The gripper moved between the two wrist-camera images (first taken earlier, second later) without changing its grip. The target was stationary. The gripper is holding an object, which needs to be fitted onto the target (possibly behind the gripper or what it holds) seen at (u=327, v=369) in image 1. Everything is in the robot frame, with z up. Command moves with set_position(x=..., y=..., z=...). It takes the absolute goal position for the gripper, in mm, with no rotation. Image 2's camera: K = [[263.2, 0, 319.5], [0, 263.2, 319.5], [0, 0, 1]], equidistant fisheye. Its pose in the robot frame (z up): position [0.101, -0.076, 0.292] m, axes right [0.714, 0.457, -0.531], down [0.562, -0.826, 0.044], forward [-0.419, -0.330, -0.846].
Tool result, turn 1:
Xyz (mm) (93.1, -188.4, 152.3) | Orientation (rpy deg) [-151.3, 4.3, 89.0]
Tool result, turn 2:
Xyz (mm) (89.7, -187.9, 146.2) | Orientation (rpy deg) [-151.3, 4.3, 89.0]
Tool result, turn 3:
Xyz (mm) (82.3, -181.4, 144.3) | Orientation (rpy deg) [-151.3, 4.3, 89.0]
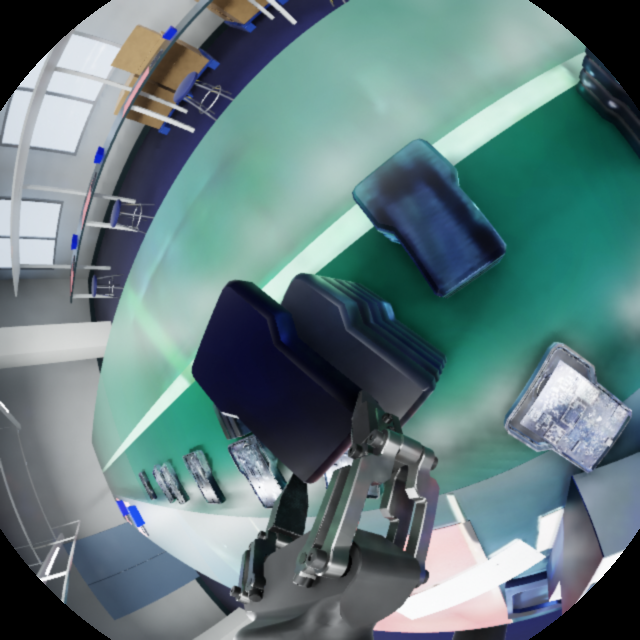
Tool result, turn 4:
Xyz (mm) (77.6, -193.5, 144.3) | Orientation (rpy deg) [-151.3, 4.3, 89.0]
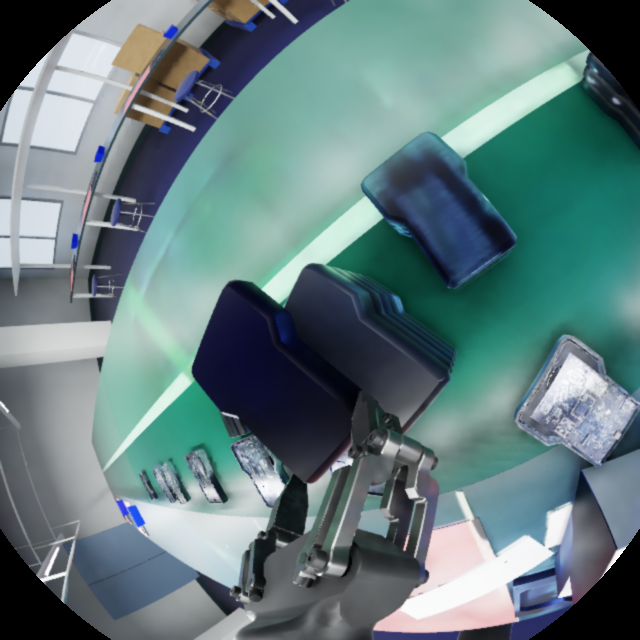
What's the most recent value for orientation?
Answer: [-151.3, 4.3, 89.0]
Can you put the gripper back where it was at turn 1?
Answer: set_position(x=93.1, y=-188.4, z=152.3)
